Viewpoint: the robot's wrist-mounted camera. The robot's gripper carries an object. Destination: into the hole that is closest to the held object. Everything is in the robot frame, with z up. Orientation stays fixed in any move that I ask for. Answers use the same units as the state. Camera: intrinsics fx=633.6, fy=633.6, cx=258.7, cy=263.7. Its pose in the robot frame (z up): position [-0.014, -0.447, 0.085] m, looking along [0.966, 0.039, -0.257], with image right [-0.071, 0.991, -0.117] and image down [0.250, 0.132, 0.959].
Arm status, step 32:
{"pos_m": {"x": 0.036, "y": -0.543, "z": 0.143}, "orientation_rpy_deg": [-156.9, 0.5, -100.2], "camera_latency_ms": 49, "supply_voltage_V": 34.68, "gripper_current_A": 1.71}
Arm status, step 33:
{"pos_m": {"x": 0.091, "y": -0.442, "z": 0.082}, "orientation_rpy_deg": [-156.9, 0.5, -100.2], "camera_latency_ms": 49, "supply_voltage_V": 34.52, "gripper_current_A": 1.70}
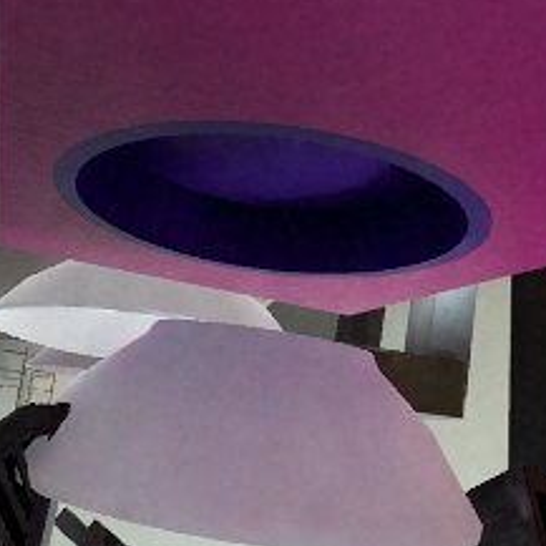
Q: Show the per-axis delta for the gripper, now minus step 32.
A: {"x": 0.055, "y": 0.101, "z": -0.061}
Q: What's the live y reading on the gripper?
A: -0.442
